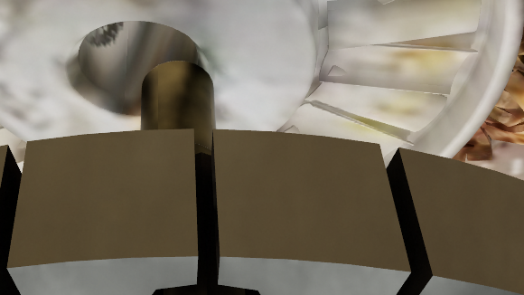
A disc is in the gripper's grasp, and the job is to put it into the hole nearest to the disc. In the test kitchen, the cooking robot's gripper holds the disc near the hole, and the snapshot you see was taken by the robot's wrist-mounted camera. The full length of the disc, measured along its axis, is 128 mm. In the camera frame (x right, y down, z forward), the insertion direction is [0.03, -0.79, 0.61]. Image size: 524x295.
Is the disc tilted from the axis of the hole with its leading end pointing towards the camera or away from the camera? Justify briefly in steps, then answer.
If it were straight, the disc would be seen about 50° from end-on
It's seen about 40° from end-on
Its rear end leans 50 - 40 = 10° towards the camera, so its leading end points away from the camera
Answer: away
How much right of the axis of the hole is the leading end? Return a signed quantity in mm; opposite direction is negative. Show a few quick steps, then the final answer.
Leading end at (177, 87), hole at (137, 71)
Gap along the axis ≈ 1.4 mm
Pushed straight in, it lands at (177, 81)
Its miss has a component of 40.2 px right
Scale that way ≈ 5.47 px/mm
Offset = 40.2 / 5.47 = 7.3 mm
Answer: 7.3
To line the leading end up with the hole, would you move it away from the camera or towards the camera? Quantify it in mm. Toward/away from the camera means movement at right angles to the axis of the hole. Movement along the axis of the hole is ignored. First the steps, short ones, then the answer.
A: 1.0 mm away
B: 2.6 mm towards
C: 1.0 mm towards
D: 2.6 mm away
Leading end at (177, 87), hole at (137, 71)
Gap along the axis ≈ 1.4 mm
Pushed straight in, it lands at (177, 81)
Its miss has a component of 9.3 px away from the camera
Scale that way ≈ 3.6 px/mm
Offset = 9.3 / 3.6 = 2.6 mm
Answer: B
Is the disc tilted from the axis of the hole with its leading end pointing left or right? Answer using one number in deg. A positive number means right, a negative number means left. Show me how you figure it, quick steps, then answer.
Leading end at (177, 87)
30 mm back along its center line: (179, 210)
If it were straight, that would be at (176, 228)
The difference has a component of 1.8 px right
At about 6.23 px/mm, that's 1.8 / 6.23 = 0.3 mm
Its rear end leans asin(0.3 / 30) = 1° that way, so its leading end points left
Answer: -1
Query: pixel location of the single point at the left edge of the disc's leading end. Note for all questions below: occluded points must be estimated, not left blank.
(141, 87)
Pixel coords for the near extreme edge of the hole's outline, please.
(137, 22)
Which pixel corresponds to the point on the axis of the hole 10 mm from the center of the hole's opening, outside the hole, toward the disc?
(135, 114)
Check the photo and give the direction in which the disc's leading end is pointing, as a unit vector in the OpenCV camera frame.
[0.02, -0.68, 0.73]
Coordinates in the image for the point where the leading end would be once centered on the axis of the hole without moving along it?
(137, 77)
